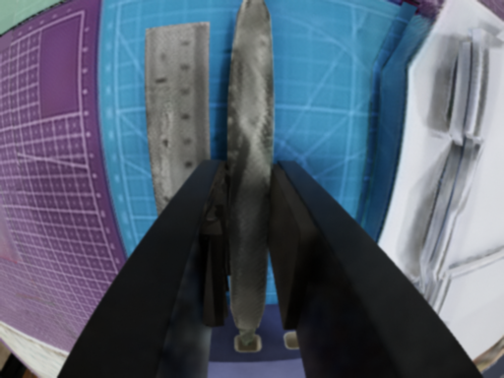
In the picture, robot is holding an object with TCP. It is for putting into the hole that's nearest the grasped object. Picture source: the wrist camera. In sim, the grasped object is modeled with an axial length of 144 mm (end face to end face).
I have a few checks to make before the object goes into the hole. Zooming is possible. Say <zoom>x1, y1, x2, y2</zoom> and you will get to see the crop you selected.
<zoom>200, 278, 300, 378</zoom>
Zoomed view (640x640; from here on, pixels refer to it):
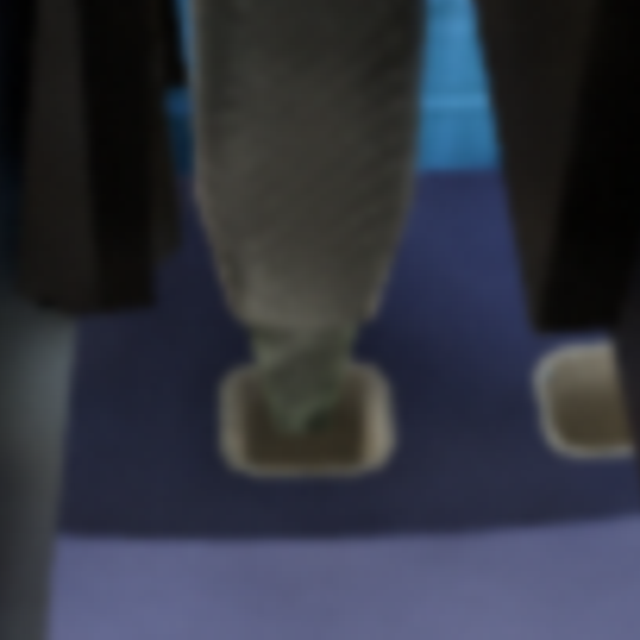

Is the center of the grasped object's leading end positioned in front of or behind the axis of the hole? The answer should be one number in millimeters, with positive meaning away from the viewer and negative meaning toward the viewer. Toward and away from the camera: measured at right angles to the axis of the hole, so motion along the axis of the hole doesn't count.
-4.5

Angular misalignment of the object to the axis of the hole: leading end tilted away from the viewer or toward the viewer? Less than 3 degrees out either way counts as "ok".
toward

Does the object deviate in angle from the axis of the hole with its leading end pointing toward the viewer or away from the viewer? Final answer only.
toward

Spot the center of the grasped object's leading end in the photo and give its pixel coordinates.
(301,431)

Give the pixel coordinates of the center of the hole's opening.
(305,417)

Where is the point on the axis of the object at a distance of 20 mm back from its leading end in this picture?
(303,261)

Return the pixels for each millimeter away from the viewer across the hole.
10.0

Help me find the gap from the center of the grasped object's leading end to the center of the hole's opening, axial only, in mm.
5.4

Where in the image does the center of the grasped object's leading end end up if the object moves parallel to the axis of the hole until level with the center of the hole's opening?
(301,463)

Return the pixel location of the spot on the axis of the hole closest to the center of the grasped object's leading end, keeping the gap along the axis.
(305,384)
